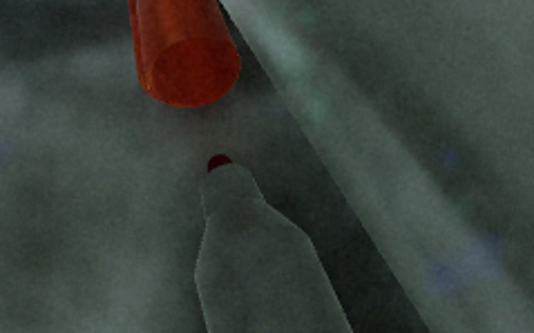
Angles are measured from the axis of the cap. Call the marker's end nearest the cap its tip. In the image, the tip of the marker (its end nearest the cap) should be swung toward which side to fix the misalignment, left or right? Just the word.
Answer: right
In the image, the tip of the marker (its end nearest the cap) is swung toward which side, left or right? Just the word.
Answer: left
